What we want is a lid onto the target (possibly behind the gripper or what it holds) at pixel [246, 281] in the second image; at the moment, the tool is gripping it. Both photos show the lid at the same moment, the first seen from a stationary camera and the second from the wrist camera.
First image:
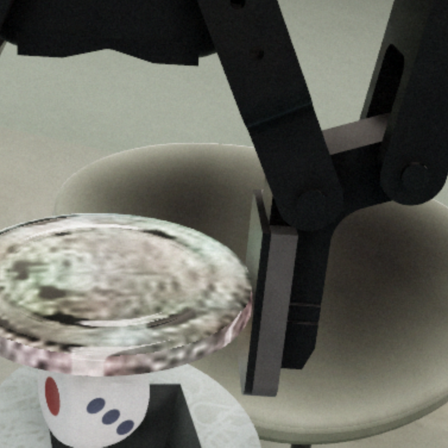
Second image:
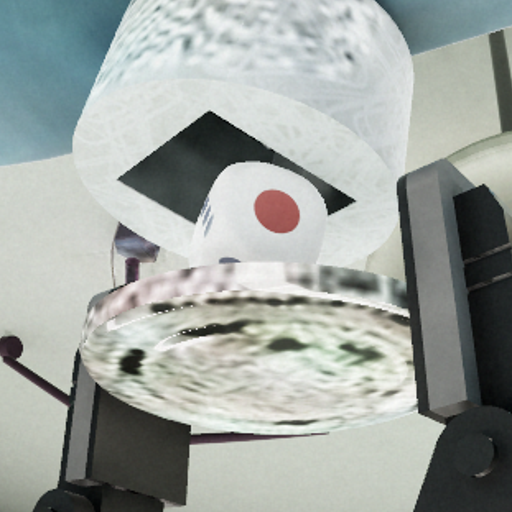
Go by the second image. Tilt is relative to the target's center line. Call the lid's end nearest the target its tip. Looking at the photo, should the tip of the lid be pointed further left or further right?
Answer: It should be pointed further right.
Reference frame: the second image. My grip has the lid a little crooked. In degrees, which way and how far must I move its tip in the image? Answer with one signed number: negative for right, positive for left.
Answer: -9.3°
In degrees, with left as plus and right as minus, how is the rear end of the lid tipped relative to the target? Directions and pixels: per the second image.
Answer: -9.3°
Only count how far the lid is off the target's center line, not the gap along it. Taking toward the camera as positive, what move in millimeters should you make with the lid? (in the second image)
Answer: 5 mm
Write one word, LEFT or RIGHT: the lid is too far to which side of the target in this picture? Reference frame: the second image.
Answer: RIGHT
